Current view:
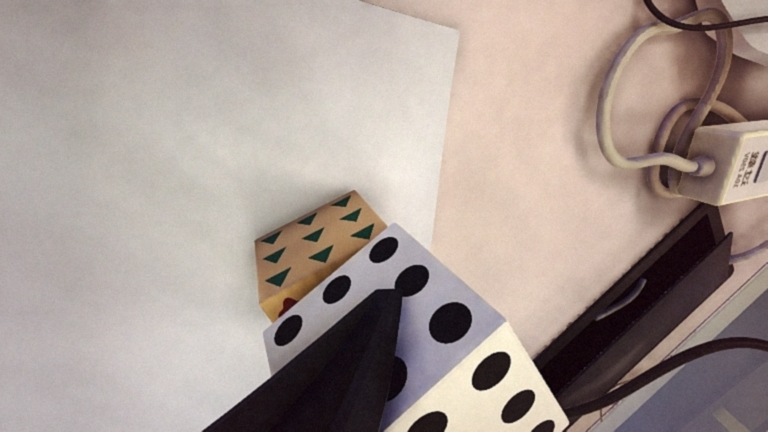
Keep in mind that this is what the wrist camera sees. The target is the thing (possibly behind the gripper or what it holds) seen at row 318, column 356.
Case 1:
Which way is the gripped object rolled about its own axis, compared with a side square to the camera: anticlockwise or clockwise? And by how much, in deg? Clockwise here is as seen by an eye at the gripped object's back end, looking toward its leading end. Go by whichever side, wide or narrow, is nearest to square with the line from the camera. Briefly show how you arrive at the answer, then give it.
Across its leading end, its midline runs from (313, 371) to (430, 270)
Square to the camera, that would run from (306, 365) to (434, 277)
So it's rolled about 9° anticlockwise
Answer: 9 deg anticlockwise
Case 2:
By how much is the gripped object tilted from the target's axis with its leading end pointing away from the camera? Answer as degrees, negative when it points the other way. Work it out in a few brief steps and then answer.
If it were straight, the gripped object would be seen about 41° from end-on
It's seen about 43° from end-on
Its back end leans 43 - 41 = 2° further from the camera, so its leading end points nearer to the camera
Answer: -2
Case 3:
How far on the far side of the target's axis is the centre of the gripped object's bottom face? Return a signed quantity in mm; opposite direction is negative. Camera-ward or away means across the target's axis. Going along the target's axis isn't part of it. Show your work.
Leading end at (372, 320), target at (356, 318)
Gap along the axis ≈ 13.6 mm
Pushed straight on, it lands at (362, 299)
Its miss has a component of 14.2 px nearer to the camera
Scale that way ≈ 1.93 px/mm
Offset = 14.2 / 1.93 = 7.4 mm
Answer: -7.4
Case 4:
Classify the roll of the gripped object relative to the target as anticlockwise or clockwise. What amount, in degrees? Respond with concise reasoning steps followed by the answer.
Across its leading end, its midline runs from (313, 371) to (430, 270)
Matched to the target, that would run from (304, 362) to (435, 280)
So it's rolled about 12° anticlockwise
Answer: 12 deg anticlockwise
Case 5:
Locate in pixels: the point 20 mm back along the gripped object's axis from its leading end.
(395, 356)
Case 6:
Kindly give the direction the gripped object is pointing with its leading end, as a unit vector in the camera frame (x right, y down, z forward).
[-0.40, -0.36, 0.84]
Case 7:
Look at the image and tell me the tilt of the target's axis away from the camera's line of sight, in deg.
40
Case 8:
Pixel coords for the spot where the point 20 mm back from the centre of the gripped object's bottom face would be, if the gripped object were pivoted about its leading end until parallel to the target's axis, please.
(391, 356)
